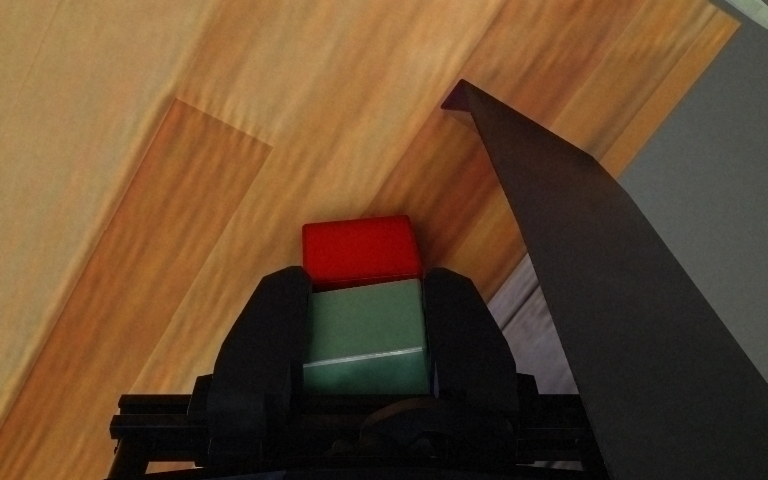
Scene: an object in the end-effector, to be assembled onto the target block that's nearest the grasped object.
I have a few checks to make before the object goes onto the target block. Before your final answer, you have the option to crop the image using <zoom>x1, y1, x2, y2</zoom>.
<zoom>250, 200, 510, 460</zoom>
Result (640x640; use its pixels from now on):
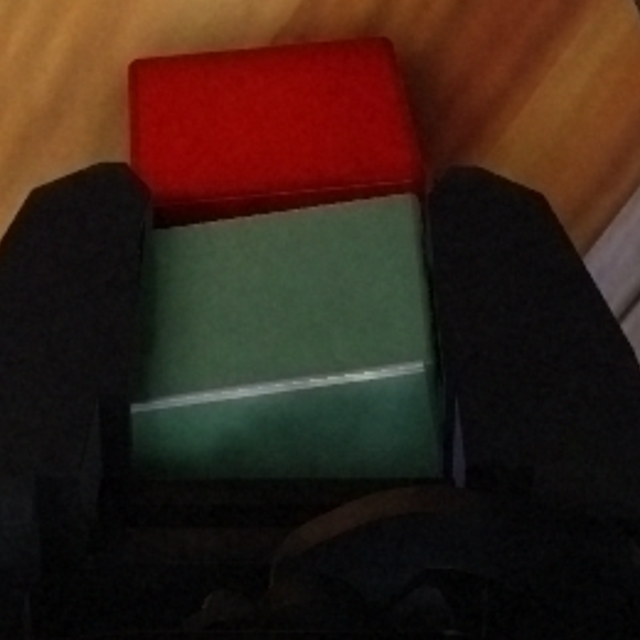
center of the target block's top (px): x=287, y=304
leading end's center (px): x=291, y=335
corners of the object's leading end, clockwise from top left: x=116, y=233, x=417, y=189, x=457, y=431, x=175, y=470
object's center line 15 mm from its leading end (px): x=291, y=428
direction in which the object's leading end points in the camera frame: [-0.02, -0.48, 0.88]
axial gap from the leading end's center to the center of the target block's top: 10.6 mm
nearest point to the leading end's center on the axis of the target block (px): x=296, y=367
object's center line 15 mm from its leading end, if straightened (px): x=304, y=432
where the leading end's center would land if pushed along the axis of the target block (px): x=283, y=273

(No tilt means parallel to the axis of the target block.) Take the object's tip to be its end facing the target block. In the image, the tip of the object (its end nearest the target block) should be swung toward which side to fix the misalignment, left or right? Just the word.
left

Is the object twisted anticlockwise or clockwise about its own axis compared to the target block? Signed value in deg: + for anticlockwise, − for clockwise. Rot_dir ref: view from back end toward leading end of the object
6

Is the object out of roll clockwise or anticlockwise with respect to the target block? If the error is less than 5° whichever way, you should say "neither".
anticlockwise

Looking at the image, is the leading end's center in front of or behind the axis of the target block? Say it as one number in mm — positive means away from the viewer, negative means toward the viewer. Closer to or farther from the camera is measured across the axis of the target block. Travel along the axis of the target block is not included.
-4.1

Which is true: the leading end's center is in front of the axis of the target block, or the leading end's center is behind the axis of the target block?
in front

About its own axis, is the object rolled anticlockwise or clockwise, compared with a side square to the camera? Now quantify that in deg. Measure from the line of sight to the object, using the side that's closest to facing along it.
10° anticlockwise

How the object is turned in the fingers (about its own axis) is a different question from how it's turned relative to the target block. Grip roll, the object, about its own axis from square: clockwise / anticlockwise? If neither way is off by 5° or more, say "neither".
anticlockwise

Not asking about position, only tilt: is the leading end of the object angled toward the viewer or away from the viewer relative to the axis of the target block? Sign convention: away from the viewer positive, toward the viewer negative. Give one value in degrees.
3

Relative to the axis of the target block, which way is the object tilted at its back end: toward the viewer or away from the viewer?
toward

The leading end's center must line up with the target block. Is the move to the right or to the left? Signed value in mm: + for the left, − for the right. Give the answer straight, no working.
0.0
